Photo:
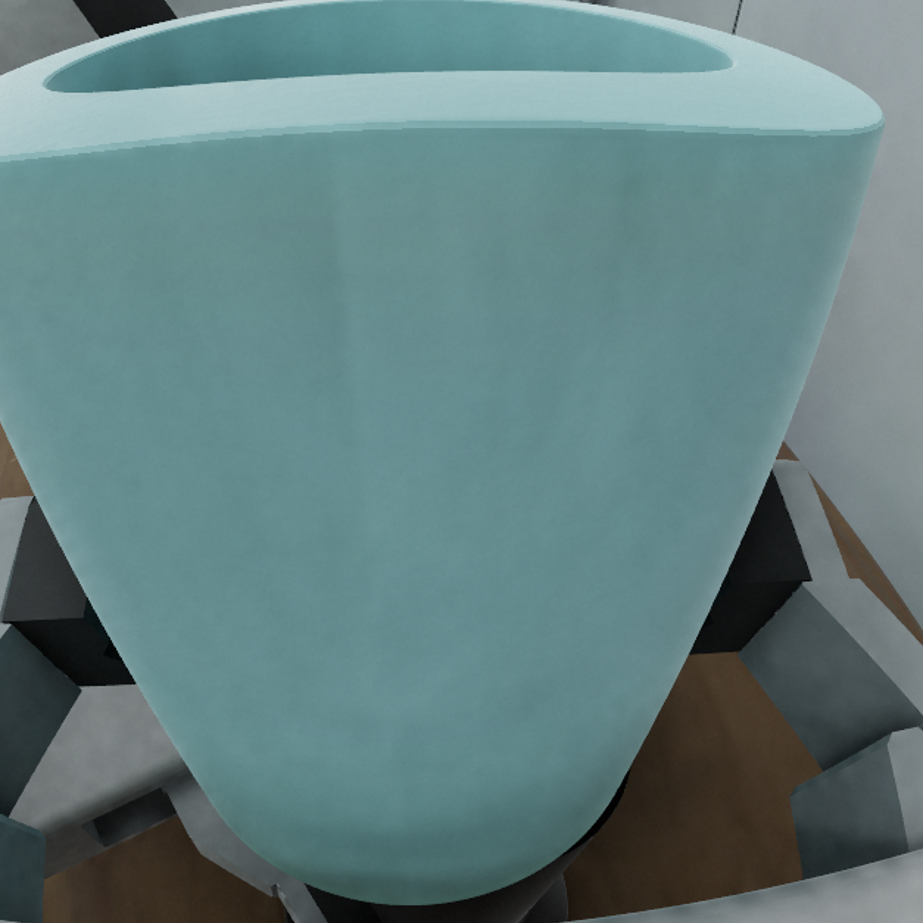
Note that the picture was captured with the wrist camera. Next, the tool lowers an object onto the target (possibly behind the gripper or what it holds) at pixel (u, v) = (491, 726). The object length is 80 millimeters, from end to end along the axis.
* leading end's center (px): (410, 680)
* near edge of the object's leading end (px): (346, 898)
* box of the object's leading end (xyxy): [185, 518, 637, 904]
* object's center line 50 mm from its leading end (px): (399, 369)
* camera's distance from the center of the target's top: 10.9 cm
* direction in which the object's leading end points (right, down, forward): [0.01, 0.65, 0.76]
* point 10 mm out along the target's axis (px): (504, 692)
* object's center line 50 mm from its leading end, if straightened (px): (454, 371)
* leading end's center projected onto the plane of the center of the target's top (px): (405, 712)
